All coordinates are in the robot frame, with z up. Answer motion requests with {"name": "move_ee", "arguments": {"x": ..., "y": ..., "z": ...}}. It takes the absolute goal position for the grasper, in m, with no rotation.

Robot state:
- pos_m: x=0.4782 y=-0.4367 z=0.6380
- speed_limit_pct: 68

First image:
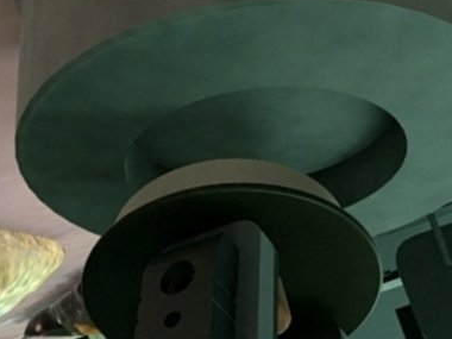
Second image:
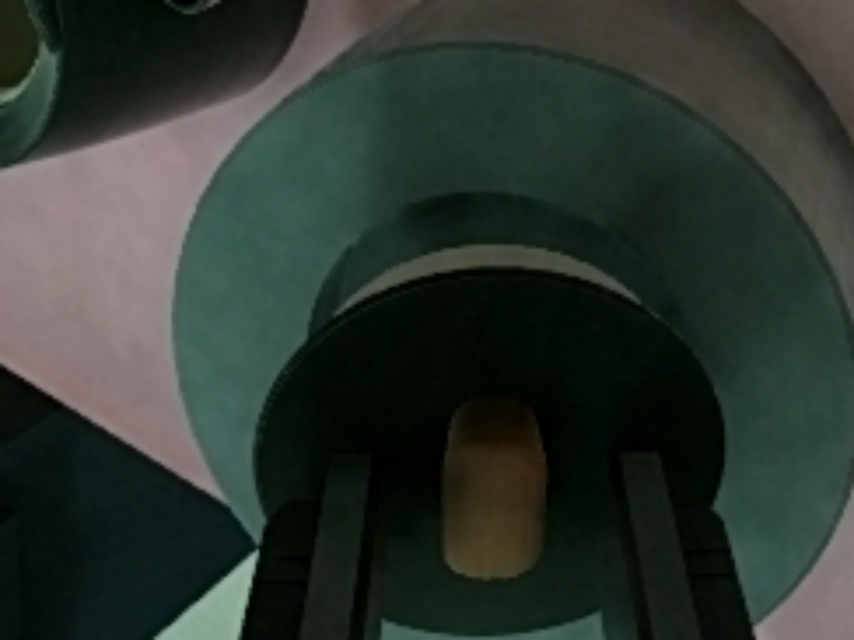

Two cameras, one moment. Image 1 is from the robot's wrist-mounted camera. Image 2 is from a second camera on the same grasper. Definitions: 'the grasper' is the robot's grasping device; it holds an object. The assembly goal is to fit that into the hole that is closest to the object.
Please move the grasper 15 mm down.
{"name": "move_ee", "arguments": {"x": 0.4782, "y": -0.4367, "z": 0.6230}}

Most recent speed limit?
68%
